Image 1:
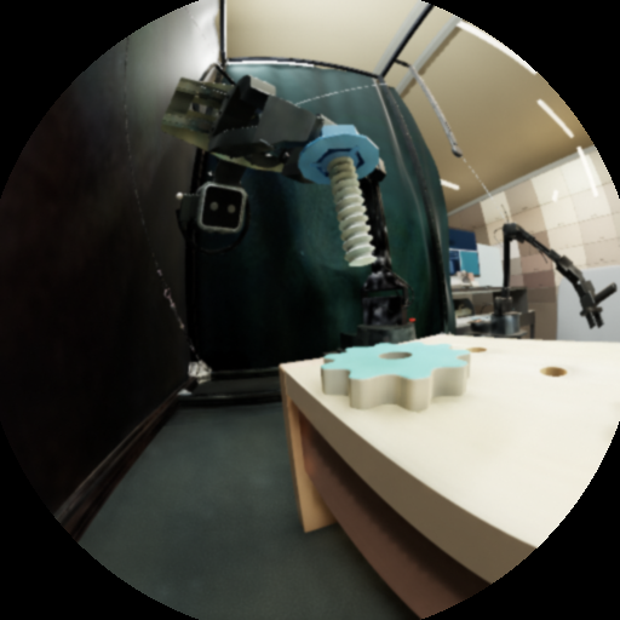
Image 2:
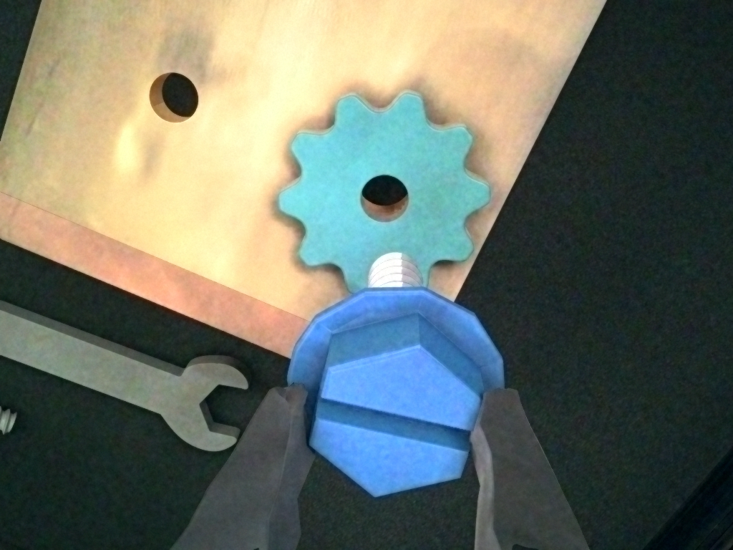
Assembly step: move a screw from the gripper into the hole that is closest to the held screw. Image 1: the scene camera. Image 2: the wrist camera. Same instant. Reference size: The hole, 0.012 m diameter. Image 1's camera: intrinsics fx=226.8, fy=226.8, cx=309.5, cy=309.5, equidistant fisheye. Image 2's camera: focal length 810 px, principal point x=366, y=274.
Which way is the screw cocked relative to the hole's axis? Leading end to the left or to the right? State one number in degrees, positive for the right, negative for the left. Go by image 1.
4
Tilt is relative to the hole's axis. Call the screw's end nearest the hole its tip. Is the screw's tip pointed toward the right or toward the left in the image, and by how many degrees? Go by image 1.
Toward the right, 4°
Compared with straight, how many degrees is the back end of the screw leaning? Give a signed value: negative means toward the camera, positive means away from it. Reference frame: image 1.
+2°
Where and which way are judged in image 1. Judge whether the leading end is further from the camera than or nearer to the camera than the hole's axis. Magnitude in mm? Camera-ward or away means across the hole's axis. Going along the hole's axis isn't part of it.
2 mm further
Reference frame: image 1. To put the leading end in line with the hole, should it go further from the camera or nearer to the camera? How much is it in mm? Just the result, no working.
2 mm nearer
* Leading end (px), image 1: x=363, y=263
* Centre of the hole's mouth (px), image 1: x=395, y=355
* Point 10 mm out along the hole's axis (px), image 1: x=394, y=326
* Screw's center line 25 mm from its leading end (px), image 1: x=350, y=202
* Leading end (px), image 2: x=394, y=273
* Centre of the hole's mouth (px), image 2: x=384, y=199
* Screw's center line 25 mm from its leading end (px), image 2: x=394, y=324
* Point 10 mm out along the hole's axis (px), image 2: x=384, y=208
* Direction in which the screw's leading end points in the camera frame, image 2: [0.03, -0.38, 0.92]
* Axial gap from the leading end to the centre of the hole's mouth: 33 mm
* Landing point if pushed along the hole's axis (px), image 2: x=394, y=234
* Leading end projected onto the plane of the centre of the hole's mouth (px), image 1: x=369, y=355
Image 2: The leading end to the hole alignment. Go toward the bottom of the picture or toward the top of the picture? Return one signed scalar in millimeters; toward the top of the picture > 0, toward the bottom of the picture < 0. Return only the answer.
9
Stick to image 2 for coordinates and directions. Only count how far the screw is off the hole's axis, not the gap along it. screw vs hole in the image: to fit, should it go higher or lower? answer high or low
high
